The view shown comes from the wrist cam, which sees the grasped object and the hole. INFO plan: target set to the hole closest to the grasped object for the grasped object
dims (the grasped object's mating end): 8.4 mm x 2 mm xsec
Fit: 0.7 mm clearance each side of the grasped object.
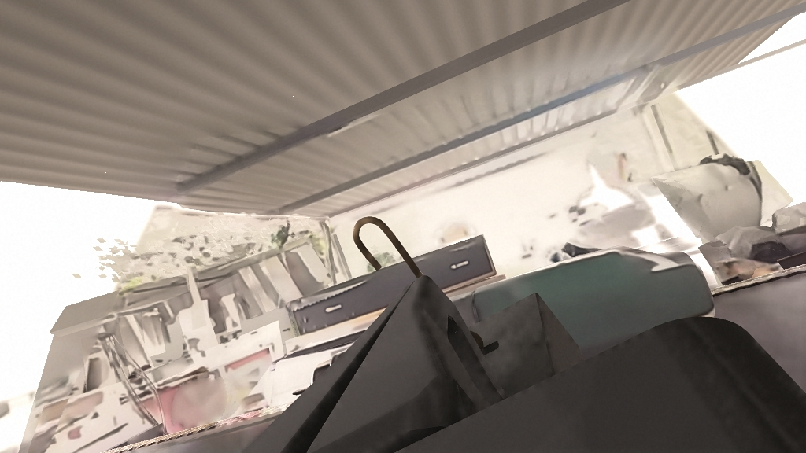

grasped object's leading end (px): [477, 354]
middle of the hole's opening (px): [484, 350]
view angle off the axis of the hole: 57°
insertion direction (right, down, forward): [0.62, 0.74, 0.27]
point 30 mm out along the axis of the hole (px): [419, 275]
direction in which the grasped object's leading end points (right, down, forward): [0.61, 0.79, 0.08]
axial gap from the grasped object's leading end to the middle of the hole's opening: 0.4 mm
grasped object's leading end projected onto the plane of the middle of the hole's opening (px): [478, 355]
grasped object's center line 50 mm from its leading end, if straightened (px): [363, 223]

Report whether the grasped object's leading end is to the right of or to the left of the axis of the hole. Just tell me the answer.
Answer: left

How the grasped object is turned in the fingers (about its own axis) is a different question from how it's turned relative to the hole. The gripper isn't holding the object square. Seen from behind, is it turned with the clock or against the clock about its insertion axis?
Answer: It's turned with the clock.

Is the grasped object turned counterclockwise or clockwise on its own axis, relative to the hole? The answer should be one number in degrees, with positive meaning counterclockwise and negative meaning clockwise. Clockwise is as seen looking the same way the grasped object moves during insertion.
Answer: -7

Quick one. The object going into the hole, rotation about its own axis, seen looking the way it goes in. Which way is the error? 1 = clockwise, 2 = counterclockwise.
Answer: 1

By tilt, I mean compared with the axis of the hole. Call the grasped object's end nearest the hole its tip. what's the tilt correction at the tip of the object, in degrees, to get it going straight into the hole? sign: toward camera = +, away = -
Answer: -11°

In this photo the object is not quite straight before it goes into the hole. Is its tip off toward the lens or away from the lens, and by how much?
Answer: Toward the lens, 11°
